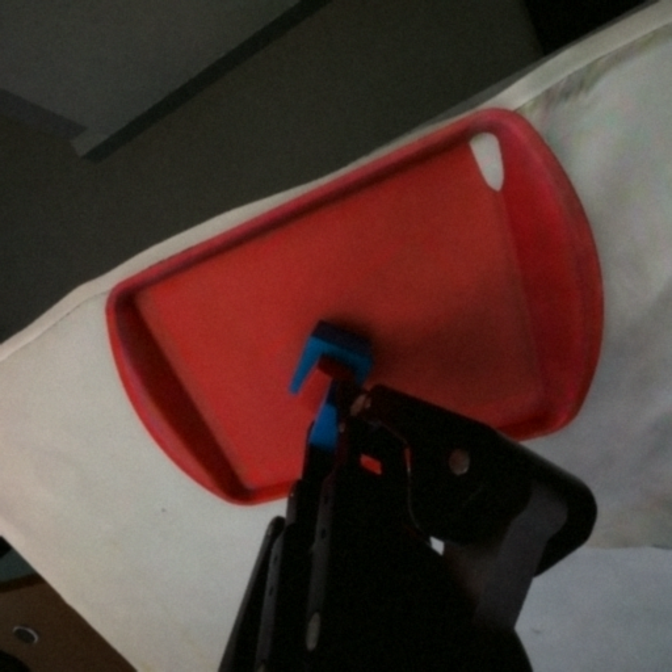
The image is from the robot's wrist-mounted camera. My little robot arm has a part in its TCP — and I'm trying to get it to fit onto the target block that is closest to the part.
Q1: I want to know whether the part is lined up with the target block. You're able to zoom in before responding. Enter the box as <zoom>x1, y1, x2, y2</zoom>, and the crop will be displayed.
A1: <zoom>260, 310, 470, 520</zoom>
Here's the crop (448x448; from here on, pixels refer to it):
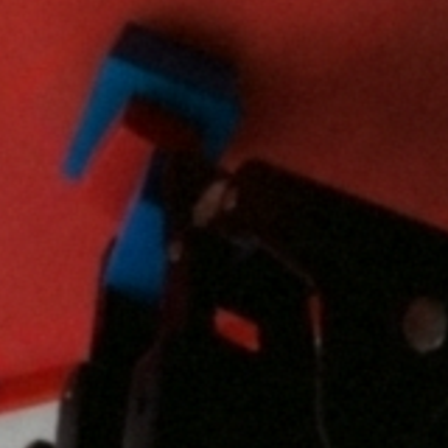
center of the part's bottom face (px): (183,204)
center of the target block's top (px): (137,185)
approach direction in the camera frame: [0.09, -0.30, 0.95]
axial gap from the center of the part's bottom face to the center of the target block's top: 3 mm
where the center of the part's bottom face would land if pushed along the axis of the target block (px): (183,199)
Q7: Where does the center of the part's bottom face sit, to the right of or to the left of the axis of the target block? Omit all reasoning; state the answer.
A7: right
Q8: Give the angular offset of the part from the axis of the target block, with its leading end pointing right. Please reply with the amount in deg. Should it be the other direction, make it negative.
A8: 1.2
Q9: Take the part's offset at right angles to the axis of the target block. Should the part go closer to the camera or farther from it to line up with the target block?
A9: Closer
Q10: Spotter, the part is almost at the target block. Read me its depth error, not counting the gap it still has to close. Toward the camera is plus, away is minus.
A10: -2 mm
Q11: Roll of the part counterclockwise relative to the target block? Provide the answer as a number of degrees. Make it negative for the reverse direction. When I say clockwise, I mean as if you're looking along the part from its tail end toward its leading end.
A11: 11.5
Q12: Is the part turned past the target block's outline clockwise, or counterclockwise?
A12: counterclockwise
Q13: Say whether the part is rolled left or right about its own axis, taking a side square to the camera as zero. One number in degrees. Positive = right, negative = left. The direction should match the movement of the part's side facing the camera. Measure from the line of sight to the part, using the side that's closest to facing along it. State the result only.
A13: 15.0
